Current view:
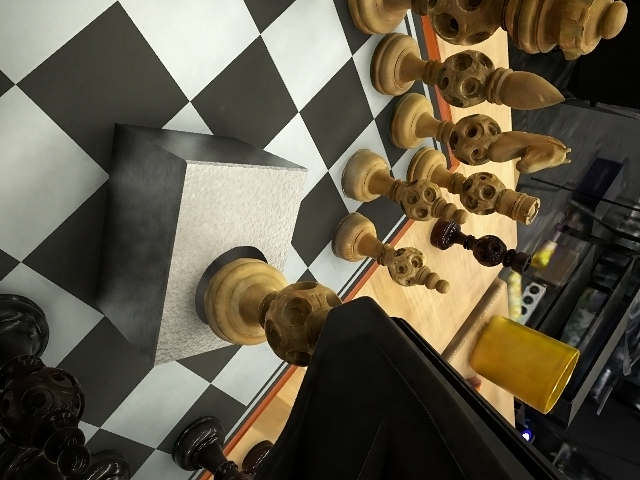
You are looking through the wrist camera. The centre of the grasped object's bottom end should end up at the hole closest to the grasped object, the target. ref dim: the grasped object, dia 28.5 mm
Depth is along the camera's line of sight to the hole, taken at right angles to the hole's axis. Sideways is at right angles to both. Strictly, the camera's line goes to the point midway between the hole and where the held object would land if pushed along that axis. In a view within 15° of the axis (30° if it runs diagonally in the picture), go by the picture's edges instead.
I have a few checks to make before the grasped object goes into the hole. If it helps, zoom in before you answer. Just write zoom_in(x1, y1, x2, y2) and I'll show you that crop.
zoom_in(90, 210, 350, 470)
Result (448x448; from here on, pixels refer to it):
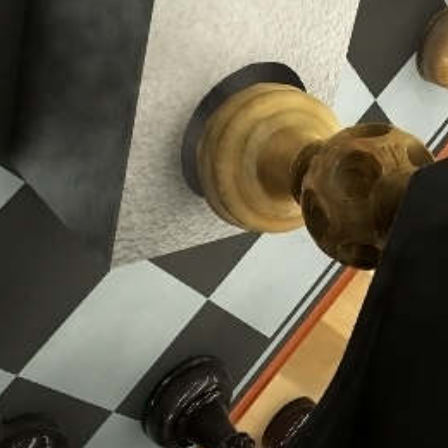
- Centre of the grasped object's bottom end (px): [266, 156]
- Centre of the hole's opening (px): [247, 132]
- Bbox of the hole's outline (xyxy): [180, 62, 307, 200]
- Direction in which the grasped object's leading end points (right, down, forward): [-0.52, -0.01, 0.85]
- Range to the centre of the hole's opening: 16.5 cm

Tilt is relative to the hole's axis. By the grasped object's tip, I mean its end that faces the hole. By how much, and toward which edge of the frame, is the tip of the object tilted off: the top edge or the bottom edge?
8° toward the bottom edge

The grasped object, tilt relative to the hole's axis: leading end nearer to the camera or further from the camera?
Further

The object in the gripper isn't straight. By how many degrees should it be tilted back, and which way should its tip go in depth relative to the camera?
27°, tip toward the camera
